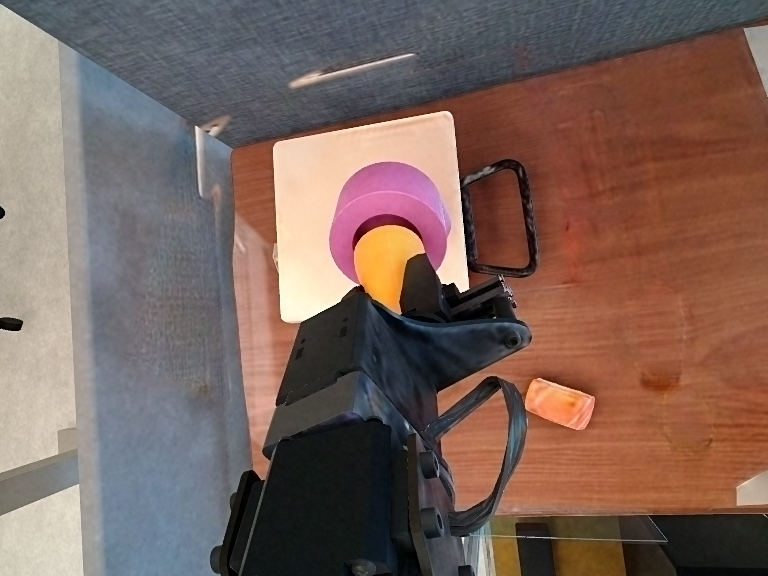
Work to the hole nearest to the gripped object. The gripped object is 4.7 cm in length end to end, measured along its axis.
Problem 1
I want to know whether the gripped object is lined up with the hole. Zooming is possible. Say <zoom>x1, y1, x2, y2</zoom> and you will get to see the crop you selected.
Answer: <zoom>310, 190, 450, 330</zoom>
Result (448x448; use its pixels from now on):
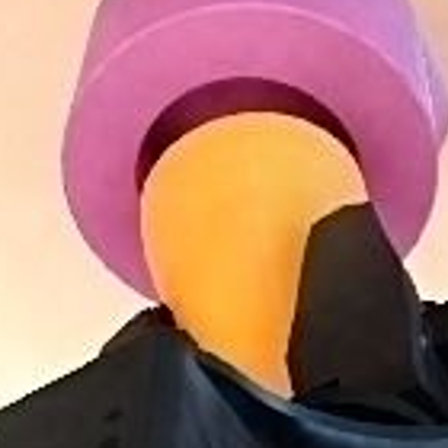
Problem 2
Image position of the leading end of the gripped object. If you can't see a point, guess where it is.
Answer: x=253, y=200
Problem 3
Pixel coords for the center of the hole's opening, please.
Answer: x=249, y=179
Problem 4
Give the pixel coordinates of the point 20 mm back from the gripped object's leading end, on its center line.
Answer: x=268, y=284
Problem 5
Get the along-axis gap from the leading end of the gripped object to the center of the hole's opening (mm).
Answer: 6.3 mm
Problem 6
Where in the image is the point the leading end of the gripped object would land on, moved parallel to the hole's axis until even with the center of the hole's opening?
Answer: x=253, y=179
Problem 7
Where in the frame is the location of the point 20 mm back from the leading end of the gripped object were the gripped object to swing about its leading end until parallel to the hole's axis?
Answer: x=249, y=272
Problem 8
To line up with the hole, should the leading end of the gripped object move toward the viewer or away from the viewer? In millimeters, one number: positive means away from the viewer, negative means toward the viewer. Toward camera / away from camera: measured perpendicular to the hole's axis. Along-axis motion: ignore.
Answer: 0.0
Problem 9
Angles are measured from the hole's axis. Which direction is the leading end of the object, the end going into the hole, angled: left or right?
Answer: left
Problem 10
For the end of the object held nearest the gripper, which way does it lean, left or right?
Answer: right
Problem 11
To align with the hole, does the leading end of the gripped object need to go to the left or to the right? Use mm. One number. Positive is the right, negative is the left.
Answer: -0.7
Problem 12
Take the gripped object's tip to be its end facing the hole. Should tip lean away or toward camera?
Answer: away
